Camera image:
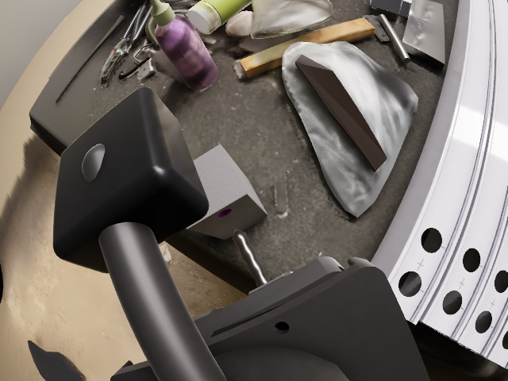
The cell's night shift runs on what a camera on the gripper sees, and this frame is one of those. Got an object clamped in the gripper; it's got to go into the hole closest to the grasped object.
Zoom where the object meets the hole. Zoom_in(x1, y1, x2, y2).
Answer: zoom_in(190, 190, 290, 290)
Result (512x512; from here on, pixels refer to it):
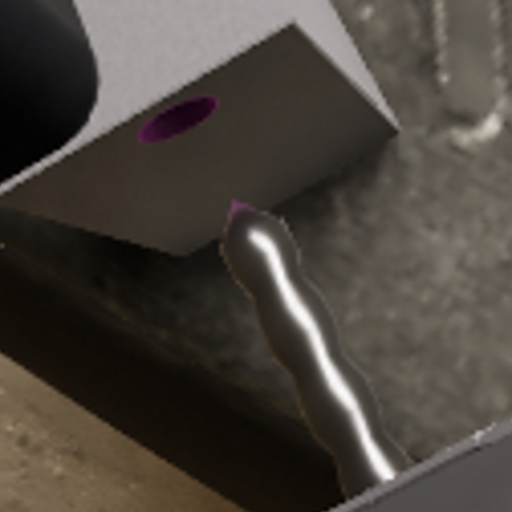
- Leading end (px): (233,199)
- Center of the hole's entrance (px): (178,120)
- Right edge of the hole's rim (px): (216,101)
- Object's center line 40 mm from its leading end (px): (367,458)
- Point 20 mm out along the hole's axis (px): (240,243)
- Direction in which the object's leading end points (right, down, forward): [-0.46, -0.81, 0.36]
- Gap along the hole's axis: 13.9 mm
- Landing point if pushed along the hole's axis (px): (190,114)
